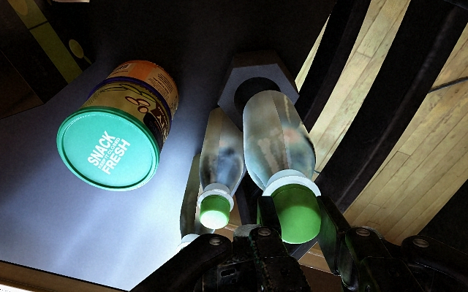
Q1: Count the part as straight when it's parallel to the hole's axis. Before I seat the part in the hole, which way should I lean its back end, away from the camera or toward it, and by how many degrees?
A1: Away from the camera, by 9.1 degrees.

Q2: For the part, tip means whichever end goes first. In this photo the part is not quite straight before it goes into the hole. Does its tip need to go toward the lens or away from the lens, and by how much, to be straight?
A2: Toward the lens, 9.1°

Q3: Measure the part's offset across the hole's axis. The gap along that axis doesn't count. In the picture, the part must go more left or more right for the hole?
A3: More left

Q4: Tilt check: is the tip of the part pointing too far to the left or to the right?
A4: left

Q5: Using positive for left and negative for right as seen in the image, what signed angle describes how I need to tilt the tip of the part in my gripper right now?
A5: -2.1°

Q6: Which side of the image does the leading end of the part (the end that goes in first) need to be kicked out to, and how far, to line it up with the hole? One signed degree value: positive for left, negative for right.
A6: -2.1°
